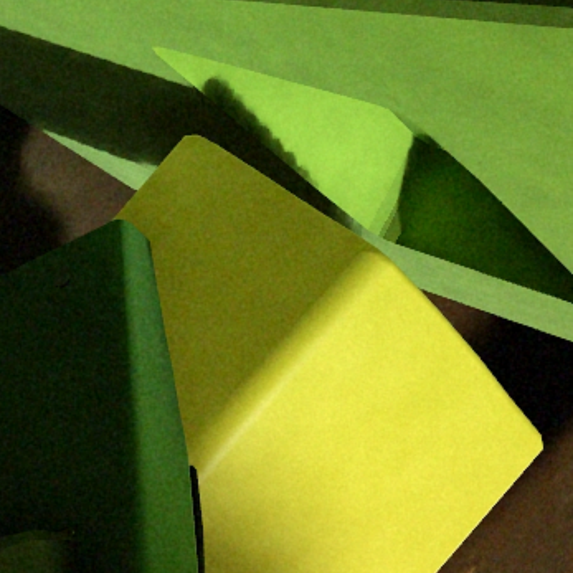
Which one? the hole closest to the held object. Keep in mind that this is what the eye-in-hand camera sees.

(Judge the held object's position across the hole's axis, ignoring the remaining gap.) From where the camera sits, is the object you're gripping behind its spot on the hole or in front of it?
Behind
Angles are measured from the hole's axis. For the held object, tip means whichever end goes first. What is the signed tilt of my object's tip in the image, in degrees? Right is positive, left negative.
12°
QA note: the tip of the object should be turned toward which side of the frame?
Left
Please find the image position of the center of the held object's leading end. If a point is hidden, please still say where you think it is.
(377, 287)
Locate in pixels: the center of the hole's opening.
(387, 186)
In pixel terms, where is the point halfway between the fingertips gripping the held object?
(161, 376)
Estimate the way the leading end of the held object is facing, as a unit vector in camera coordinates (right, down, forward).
[0.63, -0.78, -0.04]
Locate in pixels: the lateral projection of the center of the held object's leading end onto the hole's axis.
(348, 261)
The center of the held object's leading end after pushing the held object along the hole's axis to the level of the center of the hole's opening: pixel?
(413, 217)
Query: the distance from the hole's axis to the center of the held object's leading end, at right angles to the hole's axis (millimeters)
7
